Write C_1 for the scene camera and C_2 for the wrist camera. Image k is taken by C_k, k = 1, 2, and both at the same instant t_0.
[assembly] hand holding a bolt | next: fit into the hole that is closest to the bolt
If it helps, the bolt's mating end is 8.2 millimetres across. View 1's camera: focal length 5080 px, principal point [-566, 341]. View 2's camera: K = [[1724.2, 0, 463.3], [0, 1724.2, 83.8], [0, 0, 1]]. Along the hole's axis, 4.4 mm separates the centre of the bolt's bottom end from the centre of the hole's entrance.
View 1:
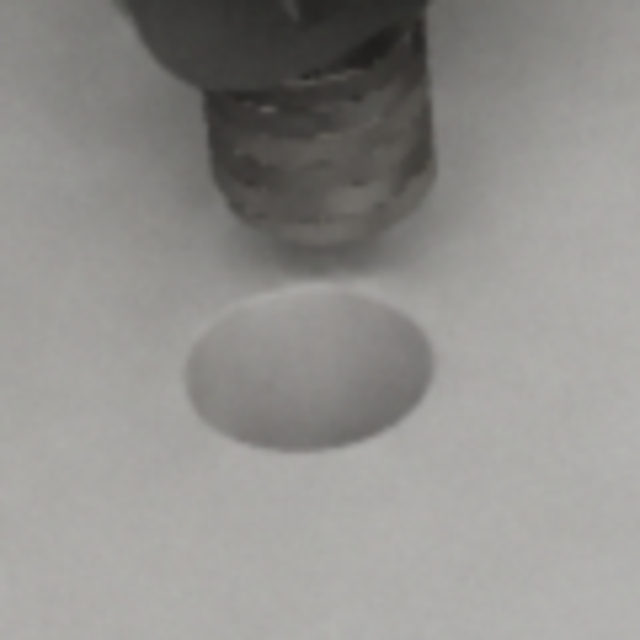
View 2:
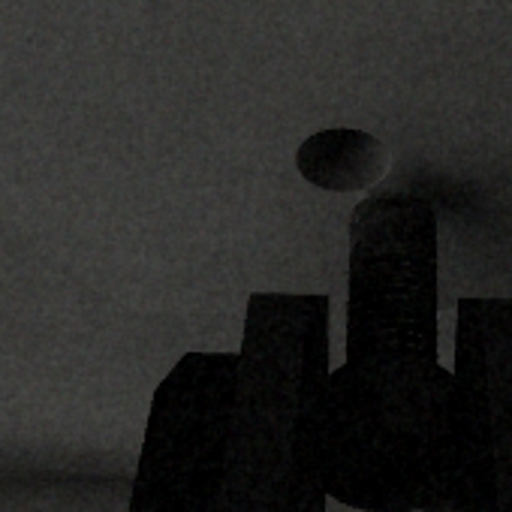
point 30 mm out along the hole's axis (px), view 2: [335, 425]
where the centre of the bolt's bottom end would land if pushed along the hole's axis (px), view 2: [393, 185]
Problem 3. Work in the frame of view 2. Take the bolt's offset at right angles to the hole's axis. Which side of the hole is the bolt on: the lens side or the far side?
the far side
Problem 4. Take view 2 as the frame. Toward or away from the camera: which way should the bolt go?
Toward the camera
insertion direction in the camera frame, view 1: [0.19, 0.75, 0.63]
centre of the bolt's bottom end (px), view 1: [323, 172]
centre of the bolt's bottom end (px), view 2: [393, 219]
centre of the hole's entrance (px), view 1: [307, 365]
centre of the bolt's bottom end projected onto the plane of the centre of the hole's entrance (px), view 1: [332, 262]
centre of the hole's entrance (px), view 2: [343, 161]
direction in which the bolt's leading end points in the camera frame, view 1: [0.18, 0.75, 0.64]
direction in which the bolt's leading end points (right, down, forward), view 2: [-0.02, -0.71, 0.71]
